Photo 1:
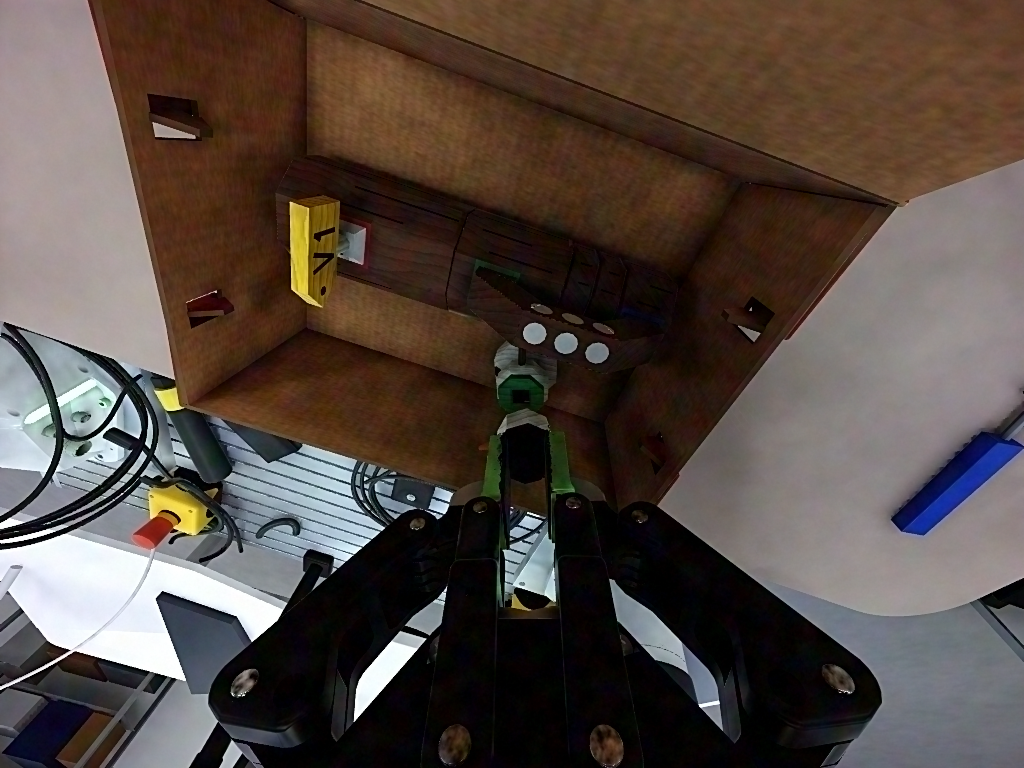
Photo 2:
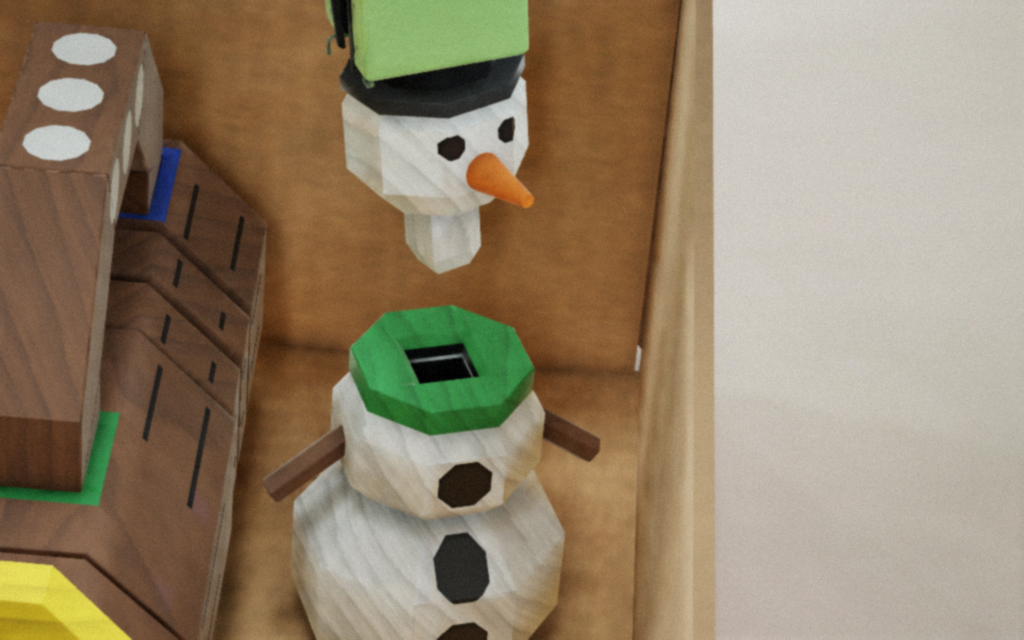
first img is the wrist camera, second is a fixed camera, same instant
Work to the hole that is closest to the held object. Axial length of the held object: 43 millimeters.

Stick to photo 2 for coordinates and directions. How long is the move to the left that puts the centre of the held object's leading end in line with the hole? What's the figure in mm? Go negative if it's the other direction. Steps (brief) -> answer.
Leading end at (444,262), hole at (442,356)
Gap along the axis ≈ 14.6 mm
Pushed straight in, it lands at (438,345)
Its miss has a component of 5.3 px to the left
Scale that way ≈ 6.87 px/mm
Offset = 5.3 / 6.87 = 0.8 mm
Answer: -0.8
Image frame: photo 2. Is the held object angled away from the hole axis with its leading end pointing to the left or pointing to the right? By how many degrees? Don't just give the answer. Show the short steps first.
Leading end at (444,262)
30 mm back along its center line: (432,73)
If it were straight, that would be at (458,83)
The difference has a component of 26.4 px to the left
At about 7.24 px/mm, that's 26.4 / 7.24 = 3.6 mm
Its rear end leans asin(3.6 / 30) = 7° that way, so its leading end points to the right
Answer: 7° right
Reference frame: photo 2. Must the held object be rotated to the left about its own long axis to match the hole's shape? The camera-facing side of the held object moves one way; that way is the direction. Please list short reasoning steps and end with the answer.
Across its leading end, its midline runs from (424,269) to (464,255)
Matched to the hole, that would run from (422,266) to (466,258)
So it's rolled about 16° to the right
Answer: yes
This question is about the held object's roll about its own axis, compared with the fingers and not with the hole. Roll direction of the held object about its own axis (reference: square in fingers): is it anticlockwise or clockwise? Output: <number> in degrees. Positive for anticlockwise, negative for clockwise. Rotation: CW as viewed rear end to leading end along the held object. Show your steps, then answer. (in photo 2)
Across its leading end, its midline runs from (424,269) to (464,255)
Square in the fingers, that would run from (422,266) to (466,258)
So it's rolled about 16° anticlockwise
Answer: 16
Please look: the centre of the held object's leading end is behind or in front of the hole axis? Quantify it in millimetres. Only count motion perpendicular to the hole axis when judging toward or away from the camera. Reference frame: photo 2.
2.8 mm behind
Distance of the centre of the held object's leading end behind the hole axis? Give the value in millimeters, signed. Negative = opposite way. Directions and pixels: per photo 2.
2.8
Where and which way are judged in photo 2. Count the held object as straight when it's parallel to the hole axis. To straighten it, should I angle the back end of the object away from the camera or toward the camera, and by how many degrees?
Toward the camera, 5 degrees
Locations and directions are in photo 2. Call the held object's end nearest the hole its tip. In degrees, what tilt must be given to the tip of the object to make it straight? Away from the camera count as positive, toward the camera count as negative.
+5°
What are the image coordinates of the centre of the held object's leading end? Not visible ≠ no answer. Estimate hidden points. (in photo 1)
(523,413)
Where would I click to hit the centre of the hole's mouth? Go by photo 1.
(520,397)
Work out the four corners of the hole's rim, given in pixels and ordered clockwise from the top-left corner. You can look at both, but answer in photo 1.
(510,389), (529,390), (530,405), (511,405)
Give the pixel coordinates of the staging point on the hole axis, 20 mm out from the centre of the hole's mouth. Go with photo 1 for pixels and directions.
(516,419)
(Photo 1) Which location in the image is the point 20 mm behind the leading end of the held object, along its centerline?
(524,435)
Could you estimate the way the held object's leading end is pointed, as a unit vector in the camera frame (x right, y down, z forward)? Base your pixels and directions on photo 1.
[-0.01, -0.44, 0.90]
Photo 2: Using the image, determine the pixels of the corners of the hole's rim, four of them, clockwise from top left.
(398,340), (466,332), (486,373), (418,381)
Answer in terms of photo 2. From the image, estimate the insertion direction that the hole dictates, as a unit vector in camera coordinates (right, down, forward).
[-0.08, 0.81, 0.58]
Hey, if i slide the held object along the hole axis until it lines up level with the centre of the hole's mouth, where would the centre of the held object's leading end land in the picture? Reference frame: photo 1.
(525,398)
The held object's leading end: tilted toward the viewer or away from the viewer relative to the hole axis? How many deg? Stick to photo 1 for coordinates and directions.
6° away
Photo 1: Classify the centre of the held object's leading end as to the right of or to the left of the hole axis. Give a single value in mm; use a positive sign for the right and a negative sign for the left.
2.9
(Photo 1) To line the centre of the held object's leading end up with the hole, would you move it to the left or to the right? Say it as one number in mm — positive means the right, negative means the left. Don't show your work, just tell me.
-2.9
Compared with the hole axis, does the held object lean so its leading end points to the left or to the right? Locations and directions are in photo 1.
left
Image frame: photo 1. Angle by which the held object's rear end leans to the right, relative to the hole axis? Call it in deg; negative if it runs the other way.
6
